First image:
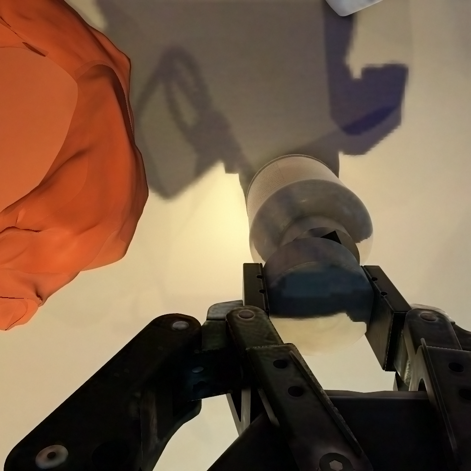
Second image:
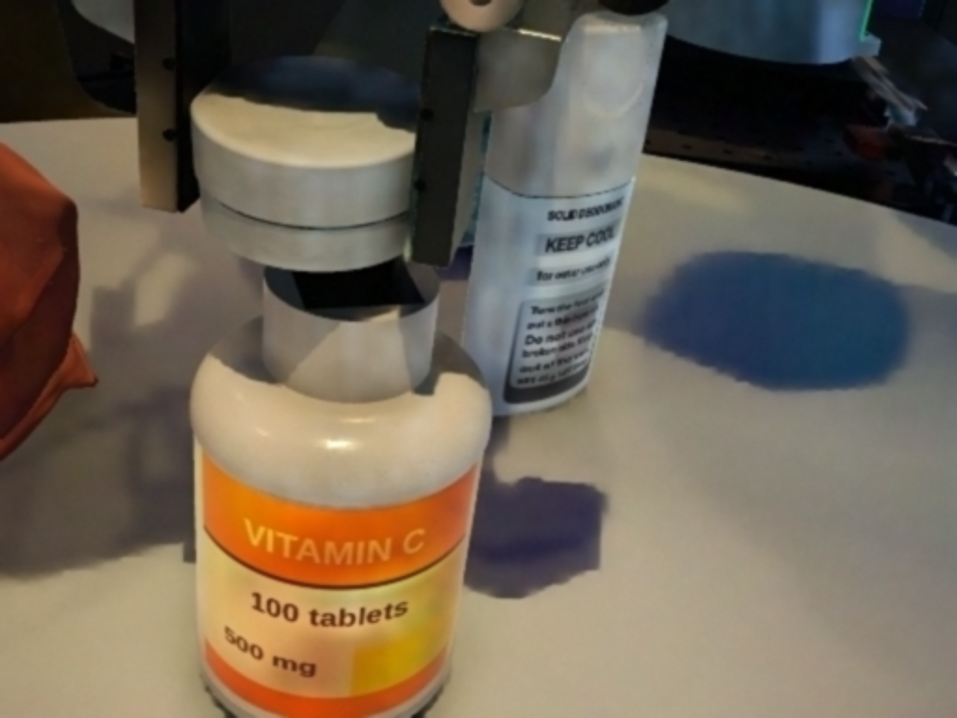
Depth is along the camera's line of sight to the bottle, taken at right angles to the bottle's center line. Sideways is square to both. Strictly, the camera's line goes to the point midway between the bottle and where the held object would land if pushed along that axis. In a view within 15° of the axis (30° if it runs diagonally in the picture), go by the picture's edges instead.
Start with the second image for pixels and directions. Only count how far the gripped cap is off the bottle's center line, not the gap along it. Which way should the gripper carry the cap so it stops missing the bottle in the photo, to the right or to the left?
It should carry it to the right.
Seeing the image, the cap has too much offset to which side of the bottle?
The left
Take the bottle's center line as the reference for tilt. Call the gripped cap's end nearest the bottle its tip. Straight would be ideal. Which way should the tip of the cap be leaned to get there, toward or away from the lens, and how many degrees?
Toward the lens, 6°
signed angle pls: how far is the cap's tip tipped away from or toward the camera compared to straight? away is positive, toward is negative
+6°
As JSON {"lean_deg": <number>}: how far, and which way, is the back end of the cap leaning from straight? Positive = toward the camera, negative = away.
{"lean_deg": 6}
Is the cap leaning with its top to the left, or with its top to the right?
Top to the left
